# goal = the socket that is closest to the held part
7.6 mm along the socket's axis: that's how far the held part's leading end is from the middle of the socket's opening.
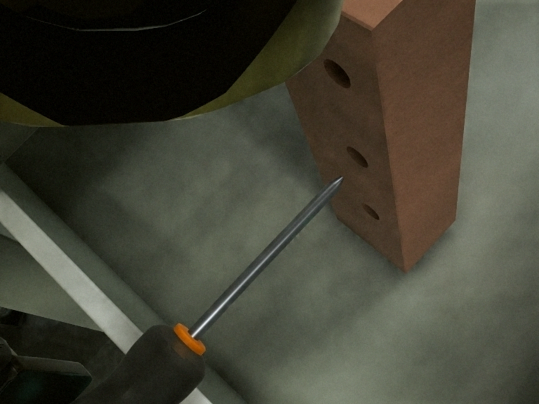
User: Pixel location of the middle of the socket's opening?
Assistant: [357, 157]

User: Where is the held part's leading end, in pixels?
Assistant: [342, 177]

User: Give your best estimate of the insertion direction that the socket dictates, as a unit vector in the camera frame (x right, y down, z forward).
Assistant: [0.70, -0.70, 0.14]

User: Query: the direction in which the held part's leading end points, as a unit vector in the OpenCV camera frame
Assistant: [0.69, -0.72, 0.13]

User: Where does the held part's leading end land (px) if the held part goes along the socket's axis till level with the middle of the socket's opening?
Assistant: [358, 161]

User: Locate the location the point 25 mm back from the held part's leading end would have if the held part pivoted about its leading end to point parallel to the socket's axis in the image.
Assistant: [289, 231]

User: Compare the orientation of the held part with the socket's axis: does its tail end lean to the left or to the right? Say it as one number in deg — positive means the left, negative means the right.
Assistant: -1

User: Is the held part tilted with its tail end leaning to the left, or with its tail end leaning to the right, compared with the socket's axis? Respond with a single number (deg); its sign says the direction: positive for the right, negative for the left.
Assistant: 1

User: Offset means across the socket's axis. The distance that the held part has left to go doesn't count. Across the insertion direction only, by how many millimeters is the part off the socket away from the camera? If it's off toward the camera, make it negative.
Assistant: +2.7 mm

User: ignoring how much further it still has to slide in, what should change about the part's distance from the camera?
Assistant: make it closer
